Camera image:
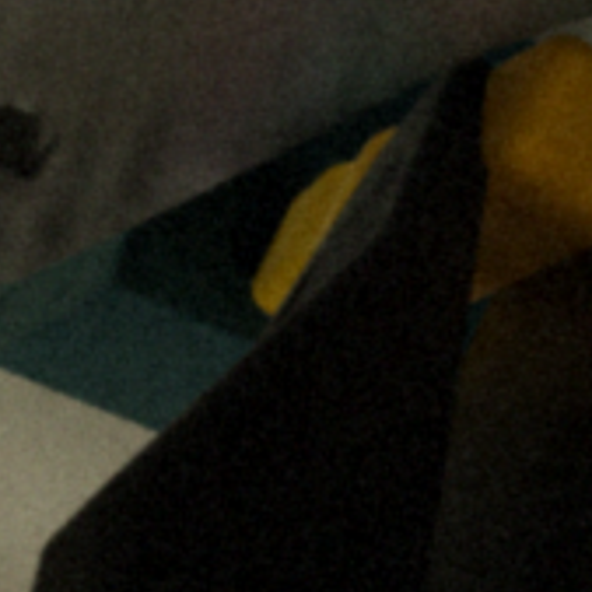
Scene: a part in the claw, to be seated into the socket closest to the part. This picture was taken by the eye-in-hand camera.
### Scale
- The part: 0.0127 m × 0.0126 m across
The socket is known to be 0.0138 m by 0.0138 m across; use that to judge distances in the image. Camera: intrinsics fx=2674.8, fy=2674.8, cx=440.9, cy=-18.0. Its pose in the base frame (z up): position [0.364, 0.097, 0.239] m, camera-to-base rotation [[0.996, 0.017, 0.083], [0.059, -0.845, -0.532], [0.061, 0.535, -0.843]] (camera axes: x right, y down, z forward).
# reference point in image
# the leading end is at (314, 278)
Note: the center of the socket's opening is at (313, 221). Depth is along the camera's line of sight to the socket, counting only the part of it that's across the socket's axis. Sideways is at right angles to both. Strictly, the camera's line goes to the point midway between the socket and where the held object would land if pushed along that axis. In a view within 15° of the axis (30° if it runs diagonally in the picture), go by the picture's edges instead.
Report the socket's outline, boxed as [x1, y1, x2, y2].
[223, 124, 400, 320]
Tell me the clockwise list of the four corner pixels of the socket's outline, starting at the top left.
(268, 124), (400, 183), (359, 320), (223, 261)
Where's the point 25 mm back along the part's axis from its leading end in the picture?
(434, 214)
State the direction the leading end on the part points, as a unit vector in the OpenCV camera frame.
[-0.43, 0.30, 0.85]
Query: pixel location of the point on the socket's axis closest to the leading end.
(322, 216)
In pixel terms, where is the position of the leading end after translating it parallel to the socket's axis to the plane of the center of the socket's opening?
(305, 283)
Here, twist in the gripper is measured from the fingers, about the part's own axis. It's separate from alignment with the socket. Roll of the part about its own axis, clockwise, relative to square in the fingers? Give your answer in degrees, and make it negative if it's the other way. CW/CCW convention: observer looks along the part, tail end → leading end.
2.3
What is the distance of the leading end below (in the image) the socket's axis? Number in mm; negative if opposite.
4.4
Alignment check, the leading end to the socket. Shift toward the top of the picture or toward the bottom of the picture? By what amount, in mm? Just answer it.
4.4 mm up
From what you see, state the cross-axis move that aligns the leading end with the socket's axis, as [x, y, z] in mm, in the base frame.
[0.7, 3.3, -4.7]
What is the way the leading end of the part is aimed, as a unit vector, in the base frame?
[-0.35, -0.73, -0.58]
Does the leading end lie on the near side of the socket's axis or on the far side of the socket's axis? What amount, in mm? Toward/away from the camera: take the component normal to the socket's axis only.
3.7 mm to the near side
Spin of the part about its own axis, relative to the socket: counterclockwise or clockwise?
clockwise
